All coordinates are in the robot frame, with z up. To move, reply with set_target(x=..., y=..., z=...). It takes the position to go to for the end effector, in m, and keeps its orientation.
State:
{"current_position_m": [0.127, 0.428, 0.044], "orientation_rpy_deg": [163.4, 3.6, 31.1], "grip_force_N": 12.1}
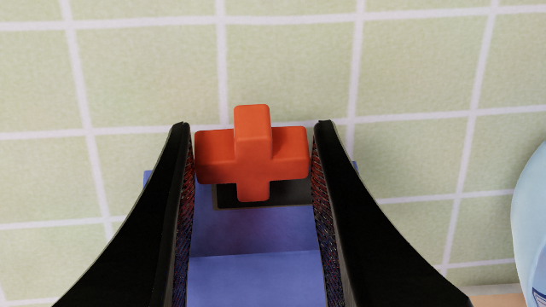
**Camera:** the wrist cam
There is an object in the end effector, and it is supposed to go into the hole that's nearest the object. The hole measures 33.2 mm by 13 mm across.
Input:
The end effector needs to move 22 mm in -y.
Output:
set_target(x=0.127, y=0.406, z=0.044)
